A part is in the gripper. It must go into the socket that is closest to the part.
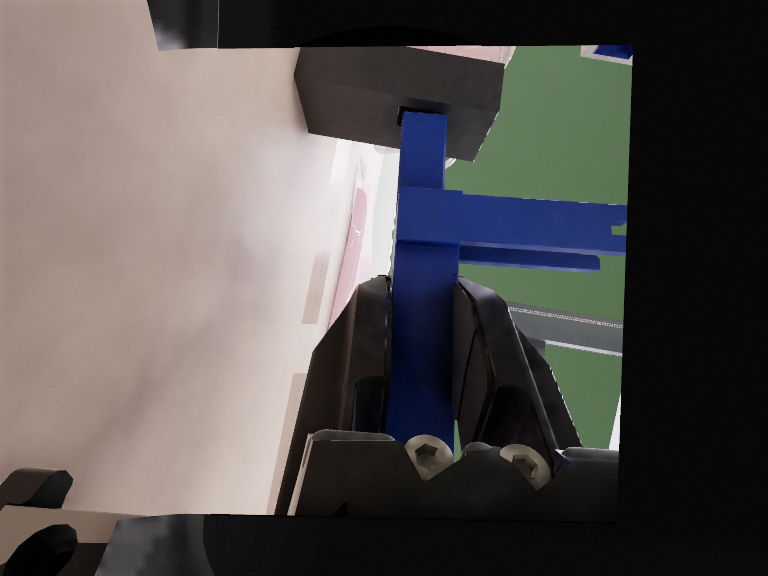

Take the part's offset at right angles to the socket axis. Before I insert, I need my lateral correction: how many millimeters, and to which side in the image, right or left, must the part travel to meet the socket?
1.8 mm, left
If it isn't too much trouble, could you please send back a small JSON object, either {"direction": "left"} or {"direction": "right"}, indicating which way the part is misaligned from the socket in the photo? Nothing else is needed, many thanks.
{"direction": "right"}
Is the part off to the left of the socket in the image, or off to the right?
It's off to the right.
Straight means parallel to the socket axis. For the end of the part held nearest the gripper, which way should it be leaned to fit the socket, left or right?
left
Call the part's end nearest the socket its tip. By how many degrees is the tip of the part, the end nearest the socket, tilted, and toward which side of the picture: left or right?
6° to the left
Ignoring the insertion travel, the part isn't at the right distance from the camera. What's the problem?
It's too close to the camera.
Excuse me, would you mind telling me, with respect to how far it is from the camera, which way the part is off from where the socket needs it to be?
Too near the camera
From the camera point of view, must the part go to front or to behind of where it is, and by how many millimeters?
To behind, 4.1 mm
